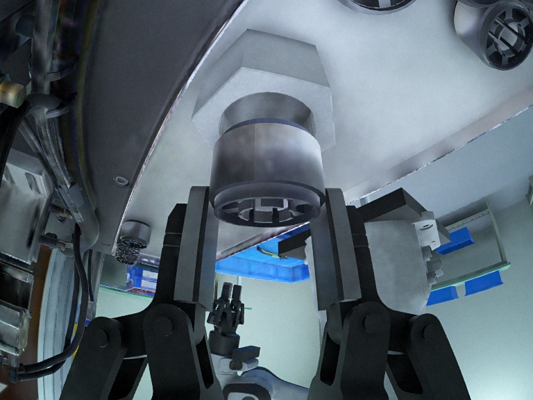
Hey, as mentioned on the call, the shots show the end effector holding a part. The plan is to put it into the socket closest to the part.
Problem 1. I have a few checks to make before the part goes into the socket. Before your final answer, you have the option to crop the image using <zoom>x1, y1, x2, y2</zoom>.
<zoom>160, 10, 410, 260</zoom>
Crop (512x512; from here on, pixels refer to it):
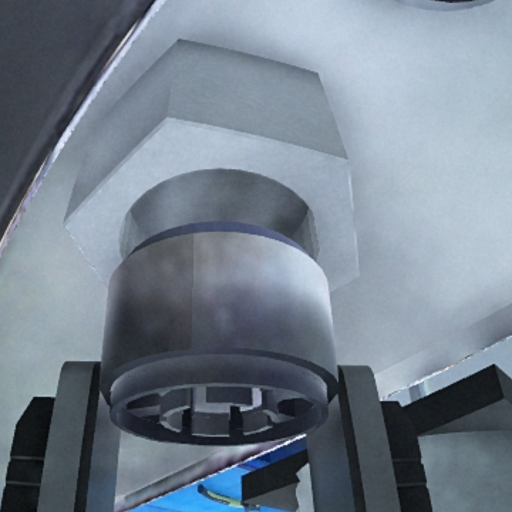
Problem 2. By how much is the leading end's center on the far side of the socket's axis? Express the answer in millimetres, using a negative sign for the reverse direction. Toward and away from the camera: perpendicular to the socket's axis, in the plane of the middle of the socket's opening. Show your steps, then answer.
Leading end at (218, 281), socket at (219, 249)
Gap along the axis ≈ 11.7 mm
Pushed straight in, it lands at (218, 233)
Its miss has a component of 15.8 px toward the camera
Scale that way ≈ 3.85 px/mm
Offset = 15.8 / 3.85 = 4.1 mm
Answer: -4.1
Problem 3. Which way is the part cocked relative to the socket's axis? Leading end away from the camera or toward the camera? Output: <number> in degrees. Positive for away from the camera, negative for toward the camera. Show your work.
If it were straight, the part would be seen about 49° from end-on
It's seen about 58° from end-on
Its back end leans 58 - 49 = 9° away from the camera, so its leading end points toward the camera
Answer: -9
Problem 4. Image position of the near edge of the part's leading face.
(217, 221)
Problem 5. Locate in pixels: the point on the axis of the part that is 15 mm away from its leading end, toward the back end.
(218, 365)
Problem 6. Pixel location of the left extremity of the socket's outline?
(119, 252)
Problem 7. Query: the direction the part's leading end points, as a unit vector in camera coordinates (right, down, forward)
[0.00, -0.94, 0.34]
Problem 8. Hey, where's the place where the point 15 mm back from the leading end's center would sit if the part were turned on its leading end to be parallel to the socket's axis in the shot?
(218, 358)
